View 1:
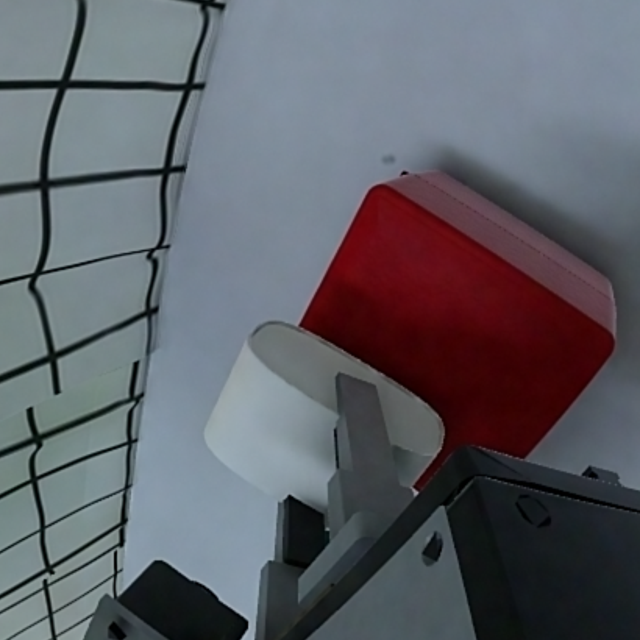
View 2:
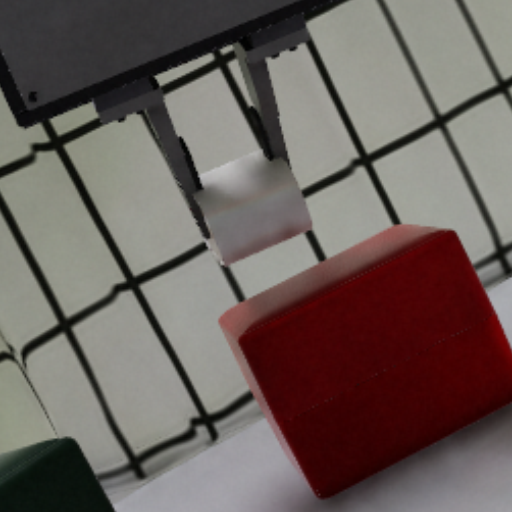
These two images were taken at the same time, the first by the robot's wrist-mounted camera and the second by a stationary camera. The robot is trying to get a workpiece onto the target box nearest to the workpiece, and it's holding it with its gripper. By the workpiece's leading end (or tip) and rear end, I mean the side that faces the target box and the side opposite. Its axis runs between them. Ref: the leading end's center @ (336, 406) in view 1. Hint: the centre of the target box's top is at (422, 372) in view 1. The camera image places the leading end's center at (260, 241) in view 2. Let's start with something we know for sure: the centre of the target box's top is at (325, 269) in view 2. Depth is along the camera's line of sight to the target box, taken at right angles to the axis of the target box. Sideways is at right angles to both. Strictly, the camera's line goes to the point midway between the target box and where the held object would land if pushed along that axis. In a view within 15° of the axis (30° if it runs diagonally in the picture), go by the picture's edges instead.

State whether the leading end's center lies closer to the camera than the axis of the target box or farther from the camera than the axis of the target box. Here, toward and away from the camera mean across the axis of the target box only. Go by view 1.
Farther
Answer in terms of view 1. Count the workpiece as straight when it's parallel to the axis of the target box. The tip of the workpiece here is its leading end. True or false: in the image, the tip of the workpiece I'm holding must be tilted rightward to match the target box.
True
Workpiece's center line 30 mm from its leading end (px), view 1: (310, 451)
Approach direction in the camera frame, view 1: [0.48, -0.19, 0.85]
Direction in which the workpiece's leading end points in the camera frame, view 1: [0.32, -0.22, 0.92]
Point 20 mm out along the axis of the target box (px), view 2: (305, 229)
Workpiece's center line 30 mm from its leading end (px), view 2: (235, 180)
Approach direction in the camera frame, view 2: [0.43, 0.88, 0.20]
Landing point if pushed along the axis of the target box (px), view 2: (282, 286)
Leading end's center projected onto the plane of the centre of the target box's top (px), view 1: (361, 381)
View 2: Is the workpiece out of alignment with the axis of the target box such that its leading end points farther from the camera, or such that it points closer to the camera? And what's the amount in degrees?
Farther, 9.1 deg
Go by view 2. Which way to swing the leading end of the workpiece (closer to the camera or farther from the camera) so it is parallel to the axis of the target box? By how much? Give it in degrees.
Closer, 9.1 deg
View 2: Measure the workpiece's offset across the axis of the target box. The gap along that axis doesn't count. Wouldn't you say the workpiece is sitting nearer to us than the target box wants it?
No
